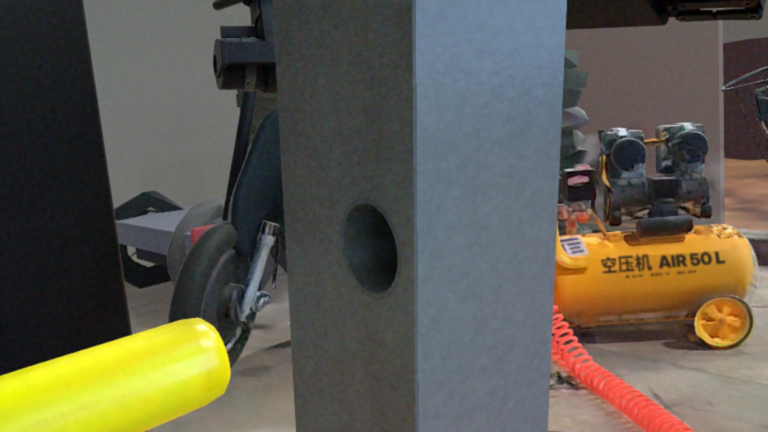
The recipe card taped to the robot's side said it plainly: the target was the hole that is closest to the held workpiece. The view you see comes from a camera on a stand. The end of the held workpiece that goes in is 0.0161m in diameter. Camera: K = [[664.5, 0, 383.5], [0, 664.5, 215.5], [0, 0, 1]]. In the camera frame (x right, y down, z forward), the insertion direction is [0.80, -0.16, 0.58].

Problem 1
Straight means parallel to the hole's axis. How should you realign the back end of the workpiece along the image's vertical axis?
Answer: Tilt it up
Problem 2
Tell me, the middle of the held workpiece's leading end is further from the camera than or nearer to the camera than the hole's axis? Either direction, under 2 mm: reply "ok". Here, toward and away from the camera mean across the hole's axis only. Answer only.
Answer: Further
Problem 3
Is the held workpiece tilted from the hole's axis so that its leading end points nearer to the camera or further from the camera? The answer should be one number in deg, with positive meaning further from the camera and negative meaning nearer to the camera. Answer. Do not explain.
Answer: -2
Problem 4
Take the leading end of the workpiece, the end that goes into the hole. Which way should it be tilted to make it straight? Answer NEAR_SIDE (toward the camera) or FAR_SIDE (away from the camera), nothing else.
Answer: FAR_SIDE
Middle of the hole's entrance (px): (369, 248)
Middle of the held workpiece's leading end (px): (220, 352)
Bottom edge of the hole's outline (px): (380, 293)
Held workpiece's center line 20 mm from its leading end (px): (106, 393)
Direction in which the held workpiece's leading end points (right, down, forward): [0.80, -0.23, 0.56]
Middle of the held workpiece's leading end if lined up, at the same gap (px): (211, 284)
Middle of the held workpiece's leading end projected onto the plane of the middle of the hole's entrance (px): (374, 306)
